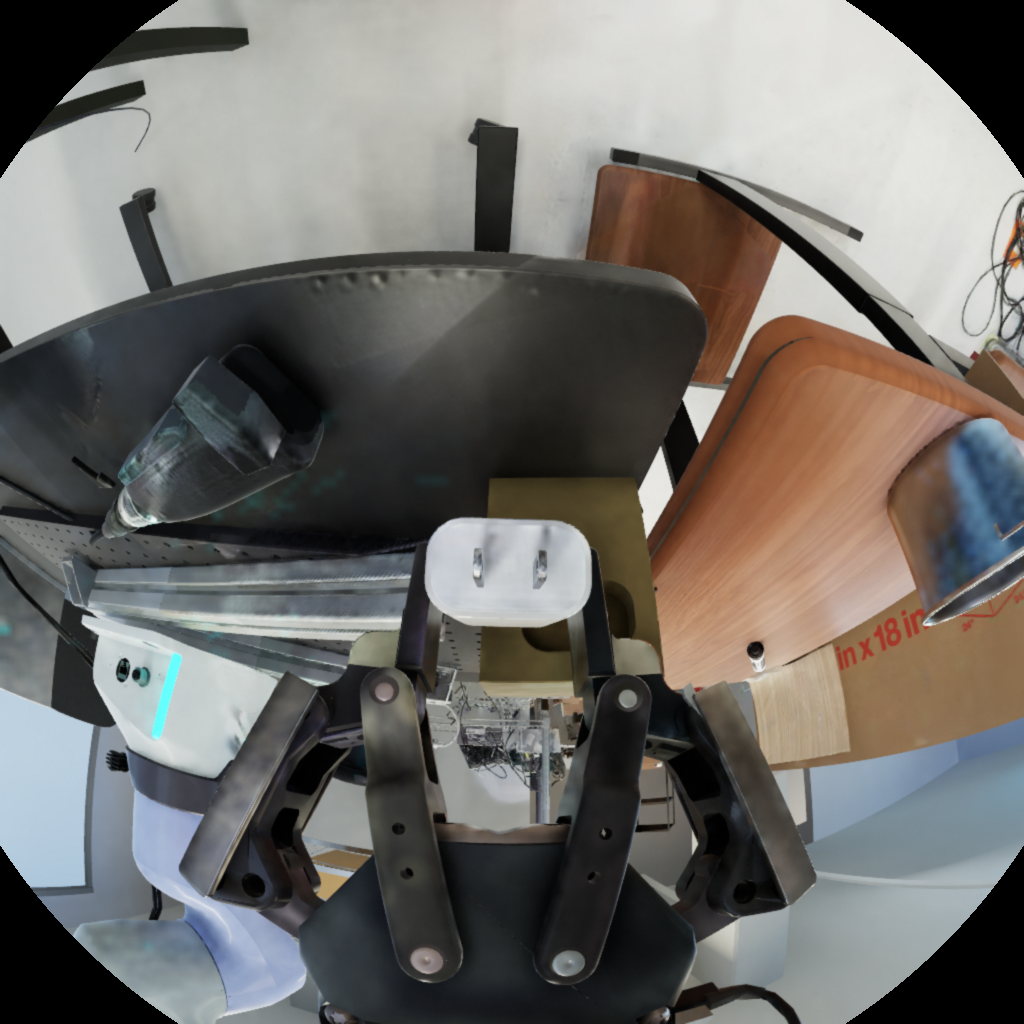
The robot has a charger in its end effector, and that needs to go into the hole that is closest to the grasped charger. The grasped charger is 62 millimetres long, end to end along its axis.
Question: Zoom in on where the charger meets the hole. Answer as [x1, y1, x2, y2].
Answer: [330, 340, 730, 740]
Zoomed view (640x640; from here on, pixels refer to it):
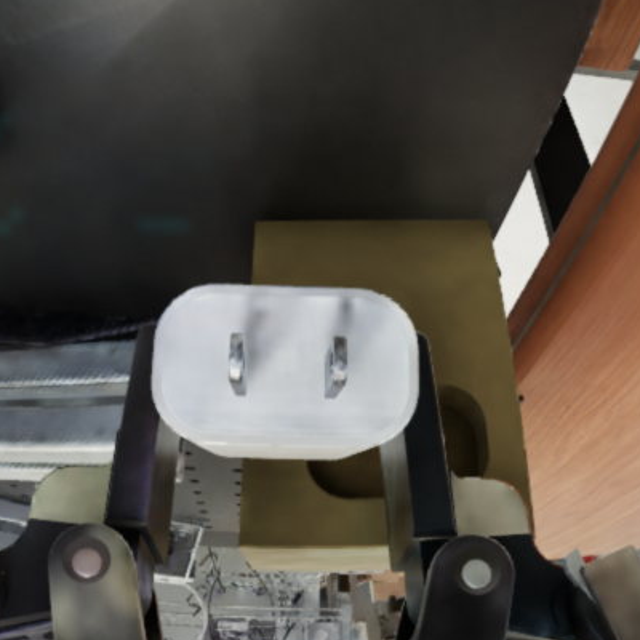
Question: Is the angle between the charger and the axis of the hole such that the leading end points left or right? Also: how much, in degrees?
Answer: Left, 6°
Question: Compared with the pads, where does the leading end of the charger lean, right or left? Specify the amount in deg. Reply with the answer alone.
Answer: 0°
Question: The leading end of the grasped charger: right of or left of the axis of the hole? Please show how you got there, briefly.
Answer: Leading end at (281, 403), hole at (398, 440)
Gap along the axis ≈ 16.7 mm
Pushed straight in, it lands at (285, 430)
Its miss has a component of 113.7 px left
Scale that way ≈ 4.3 px/mm
Offset = 113.7 / 4.3 = 26.4 mm
Answer: Left
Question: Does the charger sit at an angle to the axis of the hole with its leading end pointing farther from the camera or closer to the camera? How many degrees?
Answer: Farther, 16°
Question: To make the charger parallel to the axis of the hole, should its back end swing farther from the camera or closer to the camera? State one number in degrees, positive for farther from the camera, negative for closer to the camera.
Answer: +16
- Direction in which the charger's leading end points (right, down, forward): [-0.03, 0.30, 0.95]
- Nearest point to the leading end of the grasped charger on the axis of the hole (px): (406, 413)
